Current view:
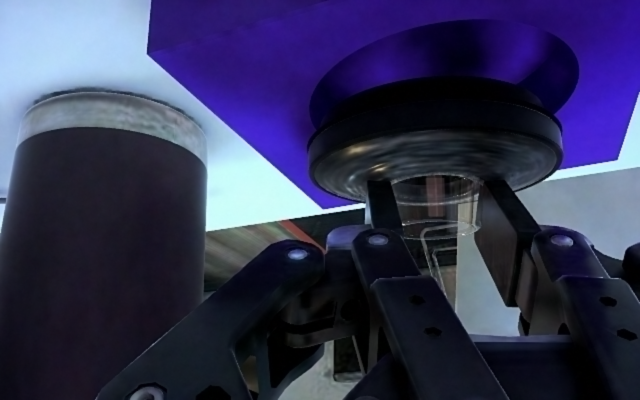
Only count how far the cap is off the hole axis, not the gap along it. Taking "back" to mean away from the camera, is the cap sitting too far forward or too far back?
too far back
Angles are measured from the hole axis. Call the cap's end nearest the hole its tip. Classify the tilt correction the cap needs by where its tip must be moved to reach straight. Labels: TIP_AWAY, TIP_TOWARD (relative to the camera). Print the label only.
TIP_AWAY
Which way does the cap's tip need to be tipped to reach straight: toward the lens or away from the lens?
Away from the lens, by 4°.
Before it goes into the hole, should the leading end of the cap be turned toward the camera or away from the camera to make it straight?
away
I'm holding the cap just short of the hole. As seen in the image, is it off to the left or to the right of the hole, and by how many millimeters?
To the left, 4.2 mm
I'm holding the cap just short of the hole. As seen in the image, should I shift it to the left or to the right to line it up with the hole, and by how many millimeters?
To the right, 4.2 mm
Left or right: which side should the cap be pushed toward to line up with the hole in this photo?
right
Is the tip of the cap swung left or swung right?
It's swung right.
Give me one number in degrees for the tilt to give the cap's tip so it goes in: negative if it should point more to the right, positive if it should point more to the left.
+4°
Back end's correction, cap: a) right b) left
a
